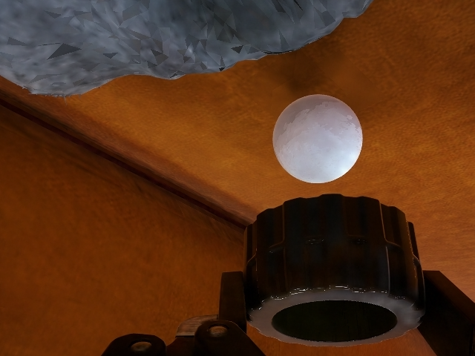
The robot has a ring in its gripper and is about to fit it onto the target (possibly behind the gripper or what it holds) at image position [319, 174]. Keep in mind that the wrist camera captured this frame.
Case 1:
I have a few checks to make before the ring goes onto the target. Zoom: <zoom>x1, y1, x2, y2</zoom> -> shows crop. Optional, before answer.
<zoom>185, 66, 475, 356</zoom>
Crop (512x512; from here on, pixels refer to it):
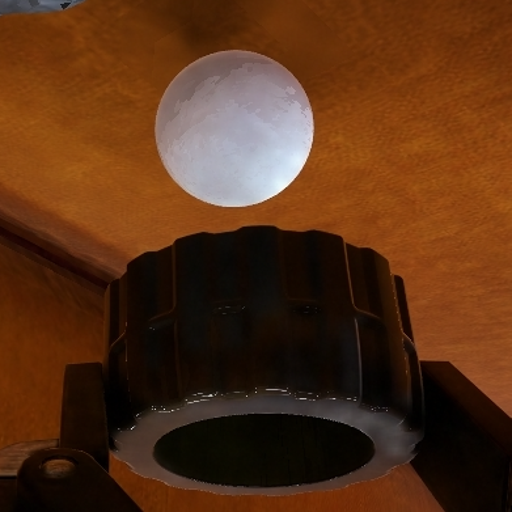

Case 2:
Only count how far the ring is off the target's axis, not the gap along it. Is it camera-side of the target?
No.

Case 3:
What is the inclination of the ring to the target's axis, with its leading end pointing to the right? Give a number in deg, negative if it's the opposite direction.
0.5

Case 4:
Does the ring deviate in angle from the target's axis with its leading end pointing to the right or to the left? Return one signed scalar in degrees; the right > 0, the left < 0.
0.5

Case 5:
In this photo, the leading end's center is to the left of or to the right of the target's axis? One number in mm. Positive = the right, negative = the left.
0.4

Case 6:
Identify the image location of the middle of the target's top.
x=238, y=191

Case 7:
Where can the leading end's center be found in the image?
x=250, y=304

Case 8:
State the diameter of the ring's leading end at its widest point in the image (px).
300 px

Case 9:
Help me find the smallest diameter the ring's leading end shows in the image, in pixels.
144 px

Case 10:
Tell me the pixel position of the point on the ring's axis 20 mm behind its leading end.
x=257, y=395

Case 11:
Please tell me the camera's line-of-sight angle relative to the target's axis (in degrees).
54.2°

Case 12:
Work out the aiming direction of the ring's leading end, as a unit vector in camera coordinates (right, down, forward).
[0.05, -0.81, 0.59]

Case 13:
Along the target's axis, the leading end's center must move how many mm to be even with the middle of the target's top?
27.7 mm

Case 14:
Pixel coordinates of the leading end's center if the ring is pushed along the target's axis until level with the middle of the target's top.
x=240, y=197
